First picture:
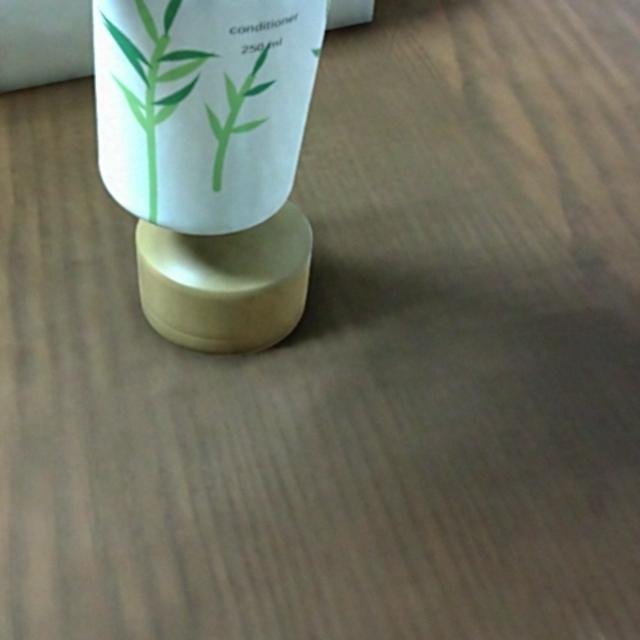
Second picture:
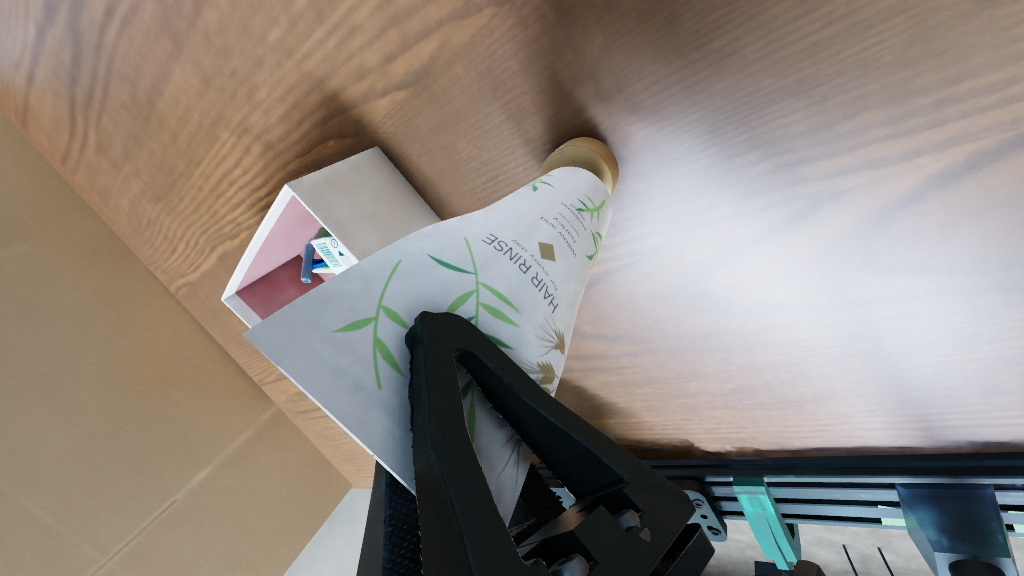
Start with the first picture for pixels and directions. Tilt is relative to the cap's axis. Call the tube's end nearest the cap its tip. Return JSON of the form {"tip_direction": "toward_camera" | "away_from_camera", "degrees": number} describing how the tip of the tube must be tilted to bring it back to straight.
{"tip_direction": "toward_camera", "degrees": 5}
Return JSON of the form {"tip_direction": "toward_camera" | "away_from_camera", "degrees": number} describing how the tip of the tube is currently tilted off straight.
{"tip_direction": "away_from_camera", "degrees": 5}
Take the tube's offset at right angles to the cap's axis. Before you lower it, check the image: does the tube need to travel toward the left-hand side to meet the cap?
No
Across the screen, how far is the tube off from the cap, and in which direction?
7 mm to the left
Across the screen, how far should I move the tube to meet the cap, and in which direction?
7 mm to the right
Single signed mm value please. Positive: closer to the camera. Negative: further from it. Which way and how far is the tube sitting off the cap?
2
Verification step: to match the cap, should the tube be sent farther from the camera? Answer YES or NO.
YES
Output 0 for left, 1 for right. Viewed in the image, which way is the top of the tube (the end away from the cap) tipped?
1
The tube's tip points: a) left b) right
a
